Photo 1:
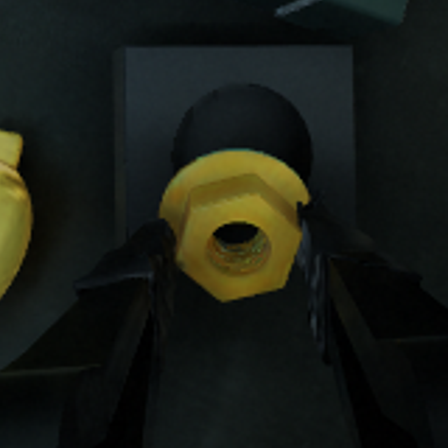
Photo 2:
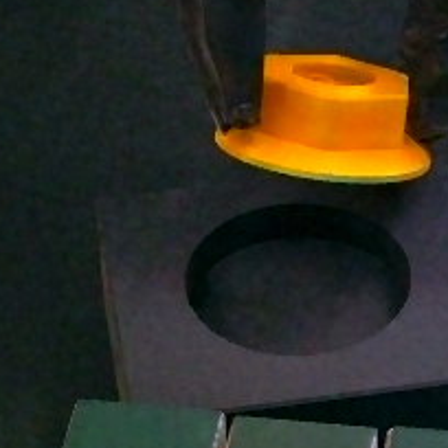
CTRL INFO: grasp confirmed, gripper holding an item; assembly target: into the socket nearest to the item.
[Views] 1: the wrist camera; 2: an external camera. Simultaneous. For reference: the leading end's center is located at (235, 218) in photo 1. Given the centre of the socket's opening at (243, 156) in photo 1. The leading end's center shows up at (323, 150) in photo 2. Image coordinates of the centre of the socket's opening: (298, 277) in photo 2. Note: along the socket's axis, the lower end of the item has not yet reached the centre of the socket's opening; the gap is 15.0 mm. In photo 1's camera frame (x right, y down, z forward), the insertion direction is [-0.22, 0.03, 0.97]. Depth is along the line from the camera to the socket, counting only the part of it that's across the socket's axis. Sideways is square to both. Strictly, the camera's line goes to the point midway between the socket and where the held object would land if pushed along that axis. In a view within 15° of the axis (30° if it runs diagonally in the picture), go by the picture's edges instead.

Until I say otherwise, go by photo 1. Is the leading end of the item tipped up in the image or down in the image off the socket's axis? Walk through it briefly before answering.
Leading end at (235, 218)
10 mm back along its center line: (237, 243)
If it were straight, that would be at (248, 225)
The difference has a component of 20.5 px down in the image
At about 4.82 px/mm, that's 20.5 / 4.82 = 4.3 mm
Its back end leans asin(4.3 / 10) = 25° that way, so its leading end points up in the image
Answer: up
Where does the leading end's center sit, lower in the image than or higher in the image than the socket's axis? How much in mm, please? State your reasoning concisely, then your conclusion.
Leading end at (235, 218), socket at (243, 156)
Gap along the axis ≈ 15.0 mm
Pushed straight in, it lands at (219, 208)
Its miss has a component of 57.4 px down in the image
Scale that way ≈ 4.1 px/mm
Offset = 57.4 / 4.1 = 14.0 mm
Answer: lower, 14.0 mm
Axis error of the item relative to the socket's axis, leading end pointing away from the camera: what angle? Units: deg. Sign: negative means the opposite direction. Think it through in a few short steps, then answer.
Leading end at (235, 218)
10 mm back along its center line: (237, 243)
If it were straight, that would be at (248, 225)
The difference has a component of 1.2 px toward the camera
At about 4.54 px/mm, that's 1.2 / 4.54 = 0.3 mm
Its back end leans asin(0.3 / 10) = 2° that way, so its leading end points away from the camera
Answer: 2
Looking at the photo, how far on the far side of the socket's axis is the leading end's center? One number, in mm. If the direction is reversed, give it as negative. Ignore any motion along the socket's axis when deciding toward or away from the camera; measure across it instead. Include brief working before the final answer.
Photo 1: leading end at (235, 218), socket at (243, 156)
Photo 2: leading end at (323, 150), socket at (298, 277)
Let g be the gap along the axis, d the offset away from photo 1's camera, and s the offset downward in photo 1
s ≈ 14.0 mm
In photo 1 it looks 1.9 mm out along the axis: 0.28 g + 0.95 d - 0.13 s = 1.9
In photo 2 it looks 20.0 mm out along the axis: 0.74 g + 0.2 d + 0.65 s = 20.0
Solving: g = 14.9 mm, d = -0.5 mm
Answer: -0.5
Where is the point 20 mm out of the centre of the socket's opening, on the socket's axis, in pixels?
(268, 163)
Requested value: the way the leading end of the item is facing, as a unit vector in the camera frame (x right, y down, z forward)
[-0.01, -0.35, 0.94]
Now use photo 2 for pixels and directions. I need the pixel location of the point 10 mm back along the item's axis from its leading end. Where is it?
(331, 89)
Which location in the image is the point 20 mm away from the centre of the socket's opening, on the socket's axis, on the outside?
(295, 180)
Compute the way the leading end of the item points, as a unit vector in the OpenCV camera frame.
[-0.13, 0.94, 0.30]
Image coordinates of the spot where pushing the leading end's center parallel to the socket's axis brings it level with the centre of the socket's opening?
(324, 221)
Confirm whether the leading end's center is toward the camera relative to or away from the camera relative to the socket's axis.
away
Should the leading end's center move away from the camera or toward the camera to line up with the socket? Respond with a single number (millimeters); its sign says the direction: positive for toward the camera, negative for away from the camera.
13.3
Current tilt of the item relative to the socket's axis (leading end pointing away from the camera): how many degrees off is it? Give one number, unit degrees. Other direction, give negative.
-24
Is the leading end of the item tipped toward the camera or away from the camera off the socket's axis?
toward
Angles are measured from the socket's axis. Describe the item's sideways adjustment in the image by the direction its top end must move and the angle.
Left, 8°
